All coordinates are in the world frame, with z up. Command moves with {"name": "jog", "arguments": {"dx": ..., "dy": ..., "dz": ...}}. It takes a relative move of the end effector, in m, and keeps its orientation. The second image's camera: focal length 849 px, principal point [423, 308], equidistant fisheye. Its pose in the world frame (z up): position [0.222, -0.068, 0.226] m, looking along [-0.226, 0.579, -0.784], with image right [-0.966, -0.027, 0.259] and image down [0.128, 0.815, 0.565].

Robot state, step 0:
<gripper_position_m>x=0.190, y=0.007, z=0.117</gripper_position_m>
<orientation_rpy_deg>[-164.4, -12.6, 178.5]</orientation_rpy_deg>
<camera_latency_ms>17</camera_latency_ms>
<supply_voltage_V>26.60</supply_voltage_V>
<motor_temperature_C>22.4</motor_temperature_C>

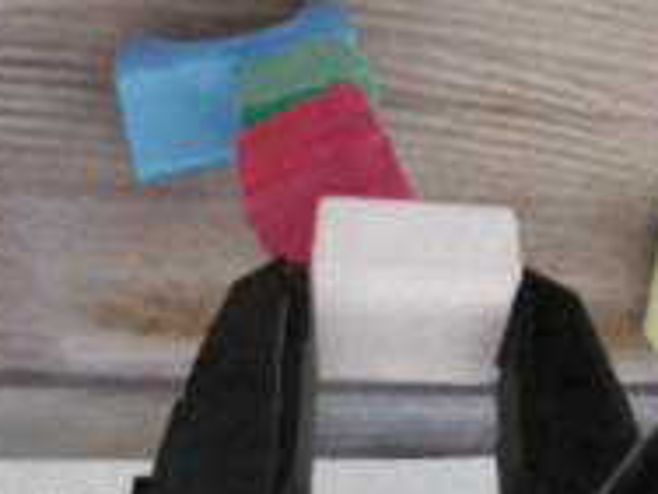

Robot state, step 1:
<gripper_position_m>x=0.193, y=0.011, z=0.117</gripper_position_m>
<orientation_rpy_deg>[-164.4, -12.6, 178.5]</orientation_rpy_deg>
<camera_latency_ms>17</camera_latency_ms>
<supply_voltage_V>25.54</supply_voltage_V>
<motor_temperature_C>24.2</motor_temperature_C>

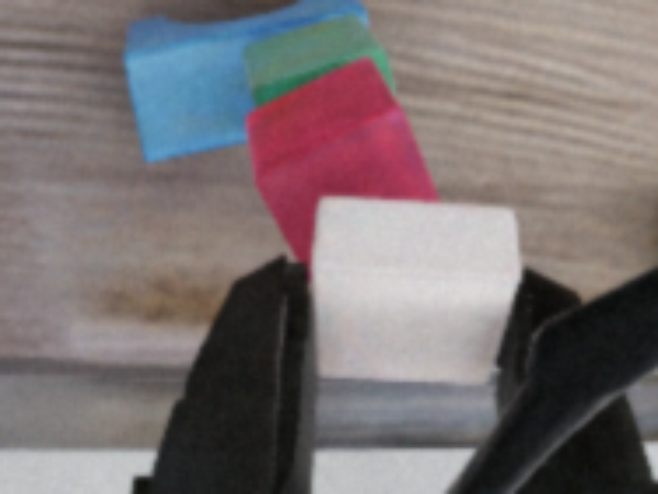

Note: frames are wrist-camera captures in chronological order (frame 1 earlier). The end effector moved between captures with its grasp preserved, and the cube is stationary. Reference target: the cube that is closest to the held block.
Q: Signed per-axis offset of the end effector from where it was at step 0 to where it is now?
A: x=0.003, y=0.004, z=0.000
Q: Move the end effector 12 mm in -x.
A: {"name": "jog", "arguments": {"dx": -0.012, "dy": 0.000, "dz": 0.000}}
